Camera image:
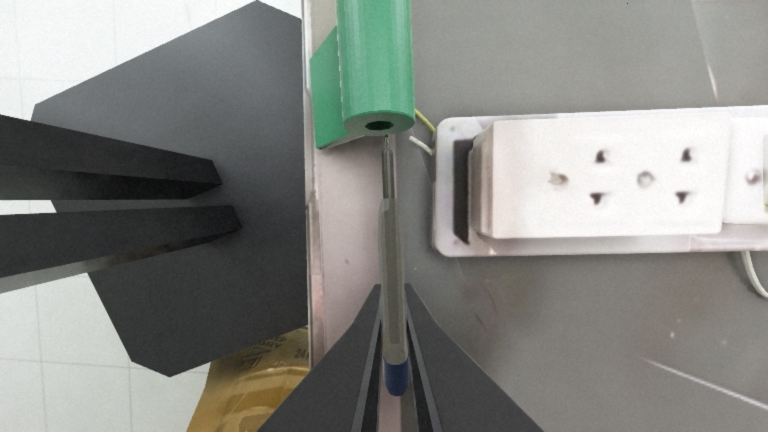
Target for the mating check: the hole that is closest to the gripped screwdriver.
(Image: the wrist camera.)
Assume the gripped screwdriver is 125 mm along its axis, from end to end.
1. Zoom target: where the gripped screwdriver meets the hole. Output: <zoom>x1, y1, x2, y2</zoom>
<zoom>330, 110, 430, 210</zoom>
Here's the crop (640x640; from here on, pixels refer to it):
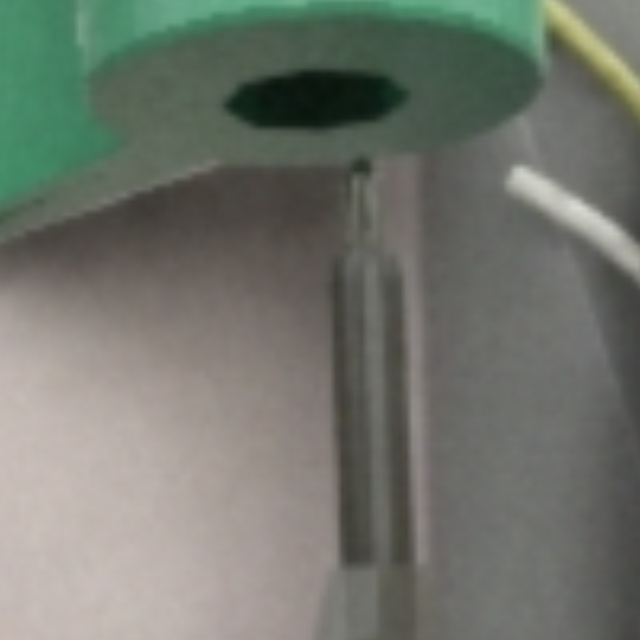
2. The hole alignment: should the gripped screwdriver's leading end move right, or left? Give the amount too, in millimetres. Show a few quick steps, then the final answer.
Leading end at (360, 145), hole at (316, 102)
Gap along the axis ≈ 2.1 mm
Pushed straight in, it lands at (359, 114)
Its miss has a component of 42.2 px right
Scale that way ≈ 14.25 px/mm
Offset = 42.2 / 14.25 = 3.0 mm
So: Left, 3.0 mm
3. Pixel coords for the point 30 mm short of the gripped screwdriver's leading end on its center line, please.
(377, 565)
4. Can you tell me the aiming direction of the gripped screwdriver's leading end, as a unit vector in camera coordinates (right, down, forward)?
[-0.04, -1.00, -0.08]
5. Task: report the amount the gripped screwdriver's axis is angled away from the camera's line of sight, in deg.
74 deg
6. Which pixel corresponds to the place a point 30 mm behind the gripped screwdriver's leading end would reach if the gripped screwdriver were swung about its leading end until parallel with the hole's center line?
(382, 565)
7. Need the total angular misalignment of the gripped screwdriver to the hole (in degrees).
1 deg
